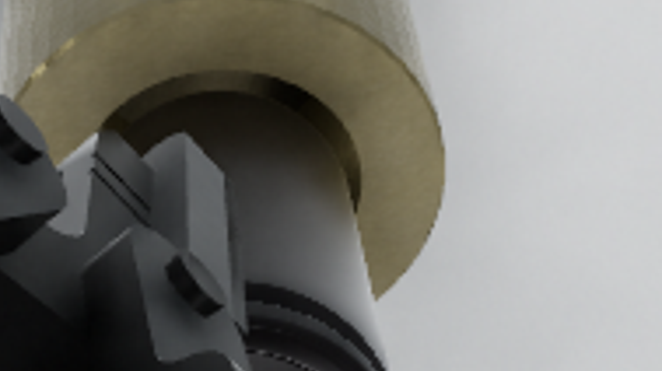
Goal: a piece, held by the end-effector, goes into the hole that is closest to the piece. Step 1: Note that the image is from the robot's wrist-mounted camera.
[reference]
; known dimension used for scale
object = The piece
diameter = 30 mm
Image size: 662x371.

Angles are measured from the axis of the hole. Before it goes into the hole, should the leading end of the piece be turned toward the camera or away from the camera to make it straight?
toward
